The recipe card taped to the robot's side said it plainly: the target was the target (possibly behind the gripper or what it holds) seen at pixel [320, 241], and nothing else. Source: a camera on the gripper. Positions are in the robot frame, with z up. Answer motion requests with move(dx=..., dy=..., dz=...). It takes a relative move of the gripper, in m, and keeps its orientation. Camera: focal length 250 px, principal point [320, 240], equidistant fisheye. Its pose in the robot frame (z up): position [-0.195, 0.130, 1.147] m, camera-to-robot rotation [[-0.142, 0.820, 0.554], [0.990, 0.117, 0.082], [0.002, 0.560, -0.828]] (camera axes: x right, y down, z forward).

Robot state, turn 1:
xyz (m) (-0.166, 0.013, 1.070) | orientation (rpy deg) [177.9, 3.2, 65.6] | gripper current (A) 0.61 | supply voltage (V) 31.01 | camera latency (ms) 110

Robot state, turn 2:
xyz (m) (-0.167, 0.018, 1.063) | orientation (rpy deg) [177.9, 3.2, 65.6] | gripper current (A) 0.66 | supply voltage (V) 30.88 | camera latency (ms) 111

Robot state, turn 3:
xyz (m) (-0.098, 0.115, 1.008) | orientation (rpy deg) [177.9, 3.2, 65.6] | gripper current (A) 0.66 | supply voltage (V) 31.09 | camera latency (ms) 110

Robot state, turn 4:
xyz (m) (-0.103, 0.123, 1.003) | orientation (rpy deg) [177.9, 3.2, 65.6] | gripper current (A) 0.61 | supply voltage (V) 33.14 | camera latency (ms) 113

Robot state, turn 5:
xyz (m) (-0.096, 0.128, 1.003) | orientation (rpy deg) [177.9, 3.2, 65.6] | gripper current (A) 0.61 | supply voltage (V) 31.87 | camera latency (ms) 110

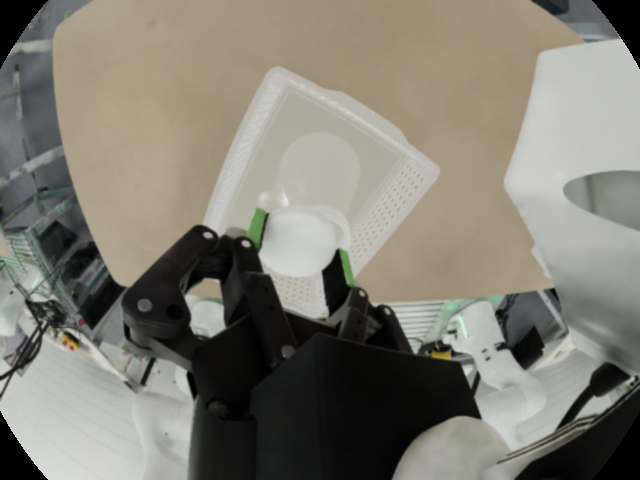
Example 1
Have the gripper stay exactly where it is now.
move(dx=0.000, dy=0.000, dz=0.000)

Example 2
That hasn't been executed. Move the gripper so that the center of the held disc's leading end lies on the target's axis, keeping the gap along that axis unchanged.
move(dx=0.005, dy=0.017, dz=0.000)

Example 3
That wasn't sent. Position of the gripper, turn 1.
(-0.166, 0.013, 1.070)
